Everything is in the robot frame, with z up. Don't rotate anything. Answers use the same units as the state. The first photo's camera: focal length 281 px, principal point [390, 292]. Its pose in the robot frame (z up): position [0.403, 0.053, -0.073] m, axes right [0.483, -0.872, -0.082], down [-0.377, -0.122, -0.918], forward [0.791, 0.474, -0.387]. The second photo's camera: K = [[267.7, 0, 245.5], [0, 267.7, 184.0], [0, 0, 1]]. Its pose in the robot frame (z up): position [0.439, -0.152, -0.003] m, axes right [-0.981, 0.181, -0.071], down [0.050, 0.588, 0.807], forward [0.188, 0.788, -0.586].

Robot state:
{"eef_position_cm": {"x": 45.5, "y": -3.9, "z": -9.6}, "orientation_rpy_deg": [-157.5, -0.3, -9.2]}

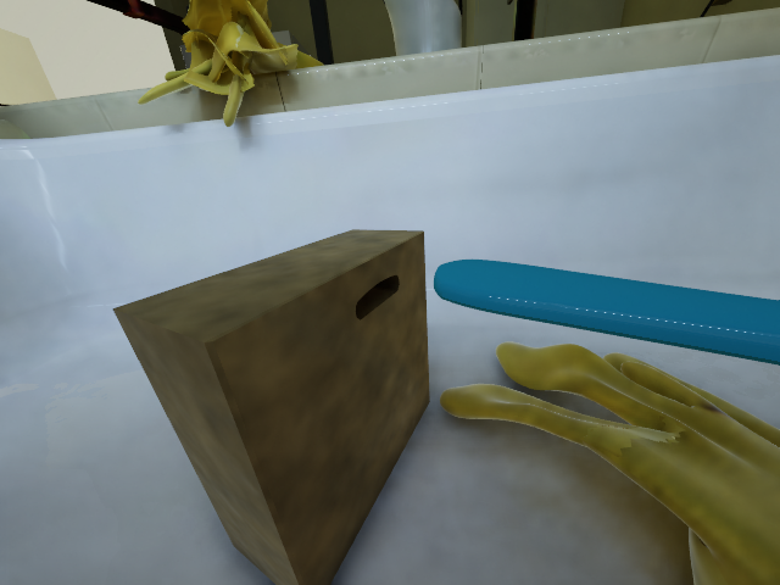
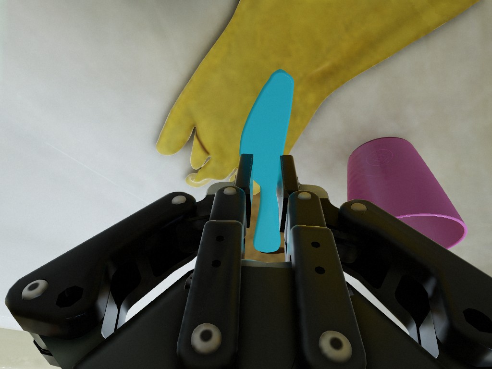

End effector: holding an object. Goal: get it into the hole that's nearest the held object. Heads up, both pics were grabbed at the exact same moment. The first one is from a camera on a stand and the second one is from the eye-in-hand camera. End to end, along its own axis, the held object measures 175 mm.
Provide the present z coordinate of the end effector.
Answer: -9.6 cm

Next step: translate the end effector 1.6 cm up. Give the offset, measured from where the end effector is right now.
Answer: {"x": 0.0, "y": 0.0, "z": 1.6}

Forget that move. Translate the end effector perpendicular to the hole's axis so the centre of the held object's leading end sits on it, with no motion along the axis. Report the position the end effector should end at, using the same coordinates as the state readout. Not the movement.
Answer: {"x": 45.1, "y": -3.9, "z": -10.3}

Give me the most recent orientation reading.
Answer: [-157.5, -0.3, -9.2]
